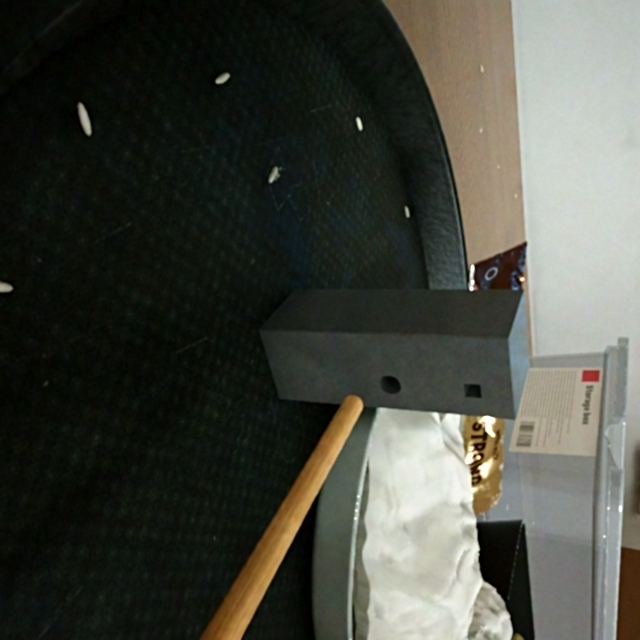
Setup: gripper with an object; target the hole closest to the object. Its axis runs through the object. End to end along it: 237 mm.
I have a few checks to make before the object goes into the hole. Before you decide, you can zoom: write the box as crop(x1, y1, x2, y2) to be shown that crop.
crop(290, 330, 420, 460)
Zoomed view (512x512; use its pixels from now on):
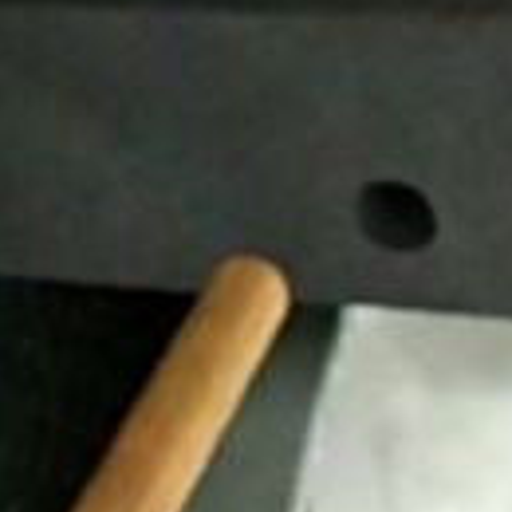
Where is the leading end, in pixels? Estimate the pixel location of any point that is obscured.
(255, 280)
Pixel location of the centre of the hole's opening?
(394, 216)
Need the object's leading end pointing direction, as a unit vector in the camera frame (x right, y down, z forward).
[0.39, -0.51, 0.76]
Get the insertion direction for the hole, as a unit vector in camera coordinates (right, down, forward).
[0.40, -0.51, 0.77]
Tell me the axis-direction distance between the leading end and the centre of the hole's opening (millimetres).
9.1
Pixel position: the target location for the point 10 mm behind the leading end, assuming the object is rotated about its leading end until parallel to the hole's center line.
(203, 369)
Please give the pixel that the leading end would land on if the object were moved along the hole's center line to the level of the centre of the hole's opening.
(299, 205)
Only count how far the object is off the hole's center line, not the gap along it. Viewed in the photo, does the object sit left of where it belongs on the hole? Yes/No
Yes
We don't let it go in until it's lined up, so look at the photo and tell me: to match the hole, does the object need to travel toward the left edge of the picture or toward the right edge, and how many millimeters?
Toward the right edge, 6.4 mm
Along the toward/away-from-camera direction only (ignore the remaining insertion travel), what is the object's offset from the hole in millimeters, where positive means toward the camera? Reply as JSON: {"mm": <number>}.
{"mm": -3.6}
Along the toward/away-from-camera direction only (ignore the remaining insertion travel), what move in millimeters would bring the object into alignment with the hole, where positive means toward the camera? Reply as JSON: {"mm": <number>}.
{"mm": 3.6}
